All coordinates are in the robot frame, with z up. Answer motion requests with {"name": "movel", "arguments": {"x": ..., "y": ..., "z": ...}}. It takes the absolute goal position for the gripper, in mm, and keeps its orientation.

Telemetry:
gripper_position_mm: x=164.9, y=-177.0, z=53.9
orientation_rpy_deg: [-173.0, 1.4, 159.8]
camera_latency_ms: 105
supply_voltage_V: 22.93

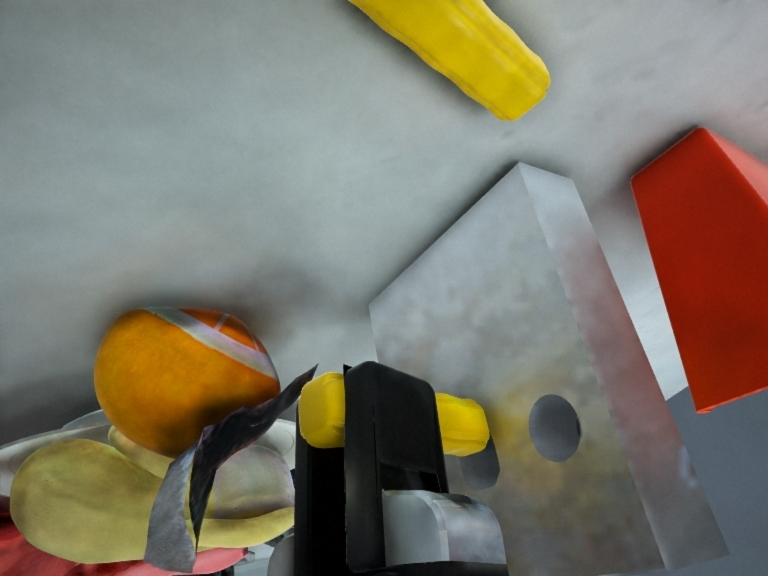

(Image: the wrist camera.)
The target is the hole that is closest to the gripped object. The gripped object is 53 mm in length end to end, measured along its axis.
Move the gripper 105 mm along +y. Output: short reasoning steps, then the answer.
Now at x=164.9, y=-177.0, z=53.9
Move by x=0.0, y=105.0, z=0.0
x: 164.9 + 0.0 = 164.9
y: -177.0 + 105.0 = -72.0
z: 53.9 + 0.0 = 53.9
=> {"name": "movel", "arguments": {"x": 164.9, "y": -72.0, "z": 53.9}}
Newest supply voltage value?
22.93 V
